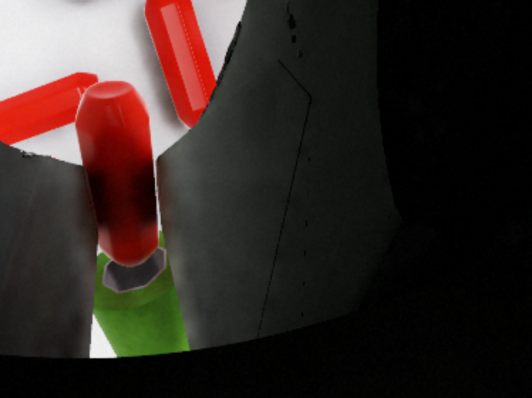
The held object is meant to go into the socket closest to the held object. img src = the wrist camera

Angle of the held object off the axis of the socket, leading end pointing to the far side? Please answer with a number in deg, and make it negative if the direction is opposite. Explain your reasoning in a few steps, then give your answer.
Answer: If it were straight, the held object would be seen about 56° from end-on
It's seen about 44° from end-on
Its rear end leans 56 - 44 = 12° to the near side, so its leading end points to the far side
So: 12

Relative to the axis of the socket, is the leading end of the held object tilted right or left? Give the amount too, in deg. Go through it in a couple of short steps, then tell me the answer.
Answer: Leading end at (131, 252)
50 mm back along its center line: (110, 97)
If it were straight, that would be at (59, 98)
The difference has a component of 44.1 px right
At about 4.23 px/mm, that's 44.1 / 4.23 = 10.4 mm
Its rear end leans asin(10.4 / 50) = 12° that way, so its leading end points left
So: 12° left

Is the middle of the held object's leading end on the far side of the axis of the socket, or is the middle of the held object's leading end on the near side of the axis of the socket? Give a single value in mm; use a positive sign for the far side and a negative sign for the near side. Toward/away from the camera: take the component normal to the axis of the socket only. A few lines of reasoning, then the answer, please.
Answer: Leading end at (131, 252), socket at (134, 266)
Gap along the axis ≈ 2.2 mm
Pushed straight in, it lands at (133, 258)
Its miss has a component of 7.1 px to the far side
Scale that way ≈ 2.03 px/mm
Offset = 7.1 / 2.03 = 3.5 mm
So: 3.5
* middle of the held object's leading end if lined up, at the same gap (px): (131, 260)
